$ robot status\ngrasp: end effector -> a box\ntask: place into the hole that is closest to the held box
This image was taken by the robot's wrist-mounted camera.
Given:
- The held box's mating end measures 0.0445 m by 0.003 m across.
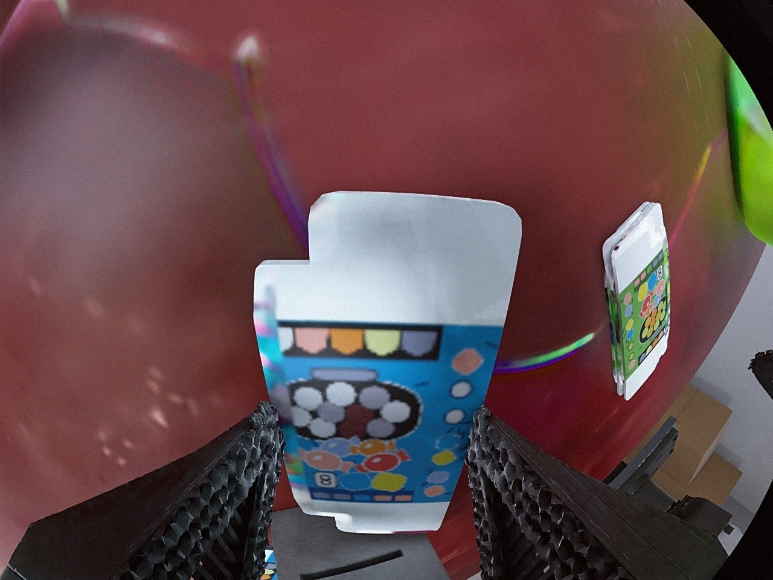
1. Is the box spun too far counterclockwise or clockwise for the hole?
Clockwise
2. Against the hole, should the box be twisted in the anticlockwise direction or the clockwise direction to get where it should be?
anticlockwise
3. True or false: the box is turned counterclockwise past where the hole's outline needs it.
False
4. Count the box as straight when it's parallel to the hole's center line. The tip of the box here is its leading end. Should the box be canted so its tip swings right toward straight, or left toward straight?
Right
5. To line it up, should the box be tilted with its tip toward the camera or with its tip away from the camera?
Tilt it 6° with its tip toward the camera.
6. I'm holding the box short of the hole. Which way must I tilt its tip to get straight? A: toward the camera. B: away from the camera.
A
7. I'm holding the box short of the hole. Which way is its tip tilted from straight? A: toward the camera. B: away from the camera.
B
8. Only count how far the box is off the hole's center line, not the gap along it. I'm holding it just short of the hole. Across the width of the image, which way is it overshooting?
To the right.
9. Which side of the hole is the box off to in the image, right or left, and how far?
Right, 19.6 mm
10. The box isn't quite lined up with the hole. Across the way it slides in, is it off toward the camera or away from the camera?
away
